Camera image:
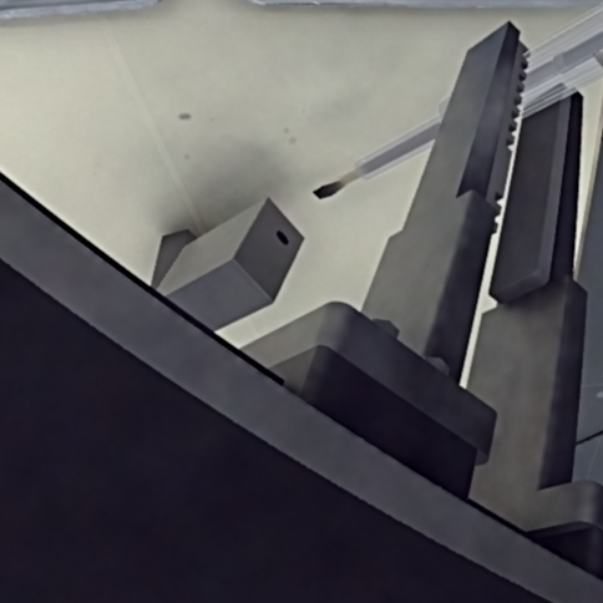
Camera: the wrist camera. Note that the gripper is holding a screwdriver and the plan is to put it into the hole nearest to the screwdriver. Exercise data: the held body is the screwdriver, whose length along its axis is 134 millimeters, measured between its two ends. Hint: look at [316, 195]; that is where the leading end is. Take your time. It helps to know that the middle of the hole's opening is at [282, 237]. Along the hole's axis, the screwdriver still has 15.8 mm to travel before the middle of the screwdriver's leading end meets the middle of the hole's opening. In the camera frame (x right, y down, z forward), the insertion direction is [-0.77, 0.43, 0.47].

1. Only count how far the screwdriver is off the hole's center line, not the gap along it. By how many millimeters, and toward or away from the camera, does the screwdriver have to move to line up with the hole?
2.7 mm toward the camera.
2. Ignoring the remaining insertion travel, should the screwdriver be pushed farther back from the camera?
No.
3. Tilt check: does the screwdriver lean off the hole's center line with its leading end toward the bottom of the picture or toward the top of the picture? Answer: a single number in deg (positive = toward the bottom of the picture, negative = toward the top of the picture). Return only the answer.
-1
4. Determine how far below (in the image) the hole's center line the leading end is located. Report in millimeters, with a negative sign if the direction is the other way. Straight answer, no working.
-5.9
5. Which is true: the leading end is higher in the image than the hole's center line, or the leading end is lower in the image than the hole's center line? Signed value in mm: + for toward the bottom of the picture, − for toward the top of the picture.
-5.9
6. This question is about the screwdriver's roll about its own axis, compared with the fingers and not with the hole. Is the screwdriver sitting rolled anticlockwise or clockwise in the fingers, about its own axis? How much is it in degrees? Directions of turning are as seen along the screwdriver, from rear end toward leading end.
Can't tell exactly from this view: probably between 36° clockwise and 1° clockwise. I'd look again from closer, or from another side.
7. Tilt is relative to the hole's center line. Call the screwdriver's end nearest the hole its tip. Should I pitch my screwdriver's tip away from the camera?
No.
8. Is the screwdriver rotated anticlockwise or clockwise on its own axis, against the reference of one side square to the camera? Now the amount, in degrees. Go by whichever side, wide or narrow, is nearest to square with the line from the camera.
Unclear from this view: somewhere between 5° anticlockwise and 40° anticlockwise. I'd look again from closer, or from another side.
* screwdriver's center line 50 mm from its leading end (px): [429, 134]
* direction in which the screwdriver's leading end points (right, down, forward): [-0.60, 0.32, 0.74]
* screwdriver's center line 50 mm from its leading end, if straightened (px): [459, 114]
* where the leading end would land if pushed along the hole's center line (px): [277, 217]
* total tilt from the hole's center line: 20°
